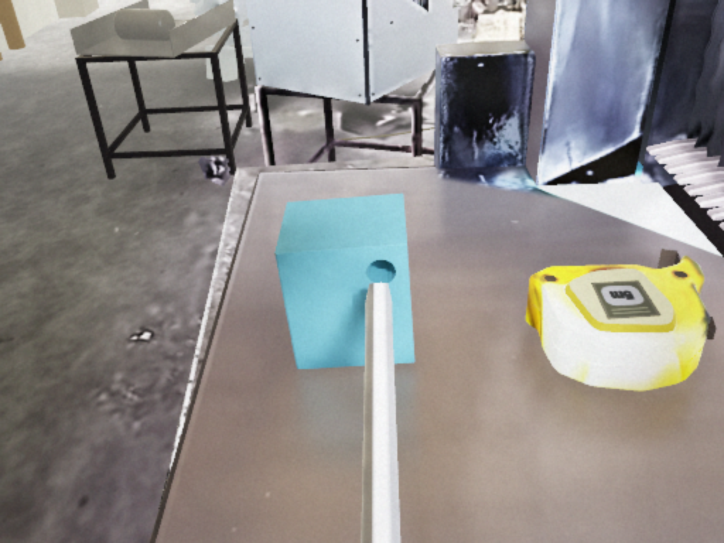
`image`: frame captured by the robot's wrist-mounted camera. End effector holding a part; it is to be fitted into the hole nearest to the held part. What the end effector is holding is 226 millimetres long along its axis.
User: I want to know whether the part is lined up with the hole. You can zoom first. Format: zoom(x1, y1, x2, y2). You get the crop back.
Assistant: zoom(310, 220, 460, 370)
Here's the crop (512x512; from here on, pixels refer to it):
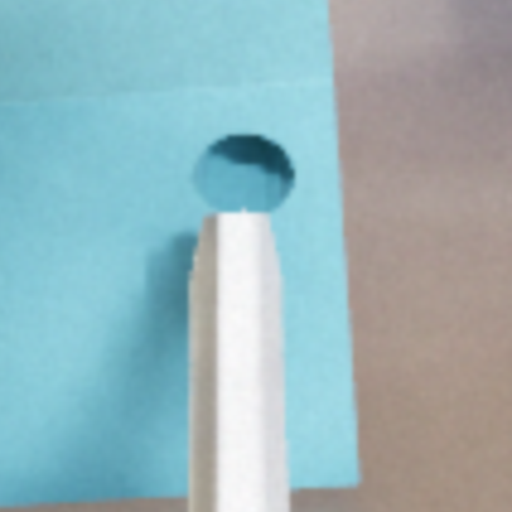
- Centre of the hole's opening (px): [242, 176]
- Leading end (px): [235, 215]
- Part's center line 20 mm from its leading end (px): [233, 339]
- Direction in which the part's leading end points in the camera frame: [0.03, -0.52, 0.86]
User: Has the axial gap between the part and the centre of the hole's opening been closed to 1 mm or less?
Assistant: No
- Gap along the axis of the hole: 12.6 mm
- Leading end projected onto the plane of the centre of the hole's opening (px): [235, 143]
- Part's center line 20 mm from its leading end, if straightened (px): [236, 346]
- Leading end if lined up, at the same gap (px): [243, 249]
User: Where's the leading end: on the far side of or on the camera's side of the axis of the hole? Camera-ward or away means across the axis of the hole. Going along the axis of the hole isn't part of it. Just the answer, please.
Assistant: Camera's side
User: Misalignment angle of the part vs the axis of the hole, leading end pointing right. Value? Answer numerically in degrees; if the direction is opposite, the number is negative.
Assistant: 1
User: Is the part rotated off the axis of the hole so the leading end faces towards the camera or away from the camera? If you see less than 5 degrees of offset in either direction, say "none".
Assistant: none
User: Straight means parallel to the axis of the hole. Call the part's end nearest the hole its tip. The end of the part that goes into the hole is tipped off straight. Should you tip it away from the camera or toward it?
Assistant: toward
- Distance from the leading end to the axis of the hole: 3.9 mm
